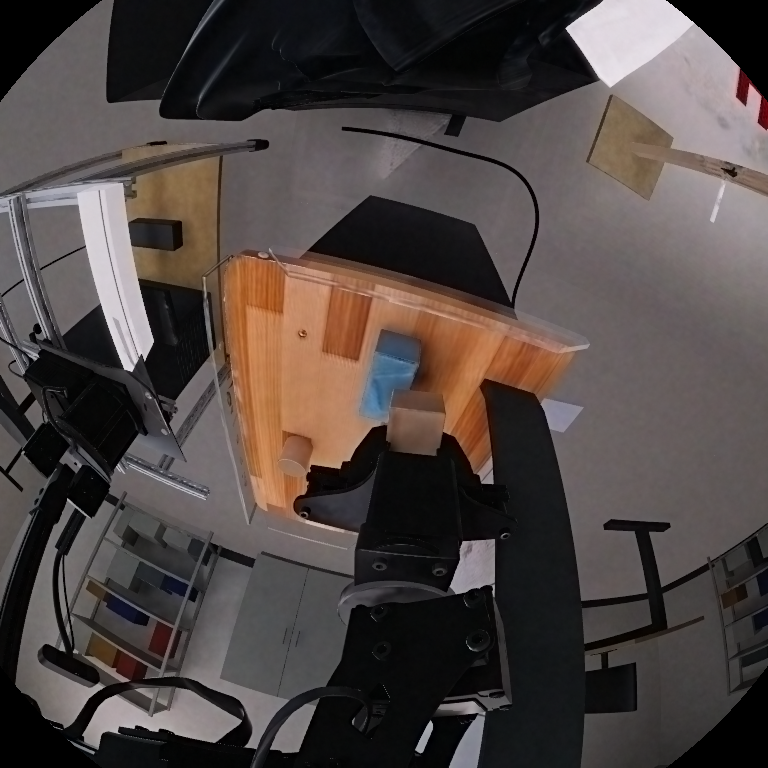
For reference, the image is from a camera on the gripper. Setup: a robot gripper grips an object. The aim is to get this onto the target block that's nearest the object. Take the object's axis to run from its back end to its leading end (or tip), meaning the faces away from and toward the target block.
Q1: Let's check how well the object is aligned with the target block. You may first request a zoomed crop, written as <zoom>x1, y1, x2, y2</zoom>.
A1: <zoom>300, 310, 520, 530</zoom>
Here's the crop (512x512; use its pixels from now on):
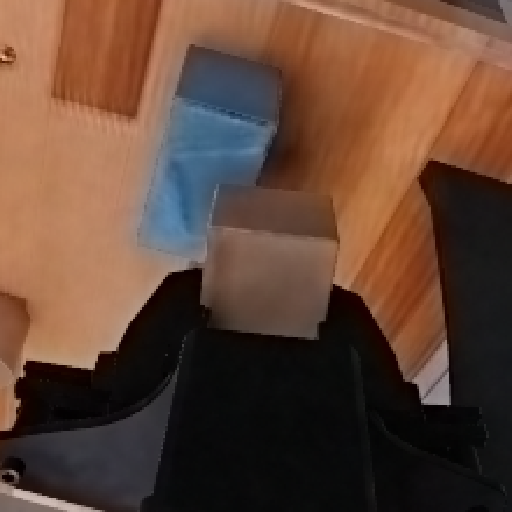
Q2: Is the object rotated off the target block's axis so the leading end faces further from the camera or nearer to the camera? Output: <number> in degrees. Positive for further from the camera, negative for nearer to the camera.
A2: 21.9
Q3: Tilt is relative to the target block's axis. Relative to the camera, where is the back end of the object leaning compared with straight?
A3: Toward the camera
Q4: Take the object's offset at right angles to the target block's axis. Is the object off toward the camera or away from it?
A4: away
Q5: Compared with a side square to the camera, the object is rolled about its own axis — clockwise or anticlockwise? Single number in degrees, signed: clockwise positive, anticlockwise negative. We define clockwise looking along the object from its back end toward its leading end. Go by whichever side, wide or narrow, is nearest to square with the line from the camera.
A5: 3.8
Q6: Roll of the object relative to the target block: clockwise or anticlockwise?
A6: Anticlockwise
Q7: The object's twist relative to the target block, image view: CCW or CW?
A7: CCW
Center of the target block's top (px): [199, 191]
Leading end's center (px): [260, 293]
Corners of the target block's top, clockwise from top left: [172, 96], [280, 125], [222, 270], [132, 247]
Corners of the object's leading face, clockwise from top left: [217, 180], [332, 193], [297, 391], [196, 379]
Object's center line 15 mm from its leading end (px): [258, 321]
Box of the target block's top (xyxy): [132, 96, 280, 270]
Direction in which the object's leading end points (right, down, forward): [0.11, -0.33, 0.94]
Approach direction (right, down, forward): [0.13, -0.66, 0.74]
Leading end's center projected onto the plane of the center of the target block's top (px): [267, 220]
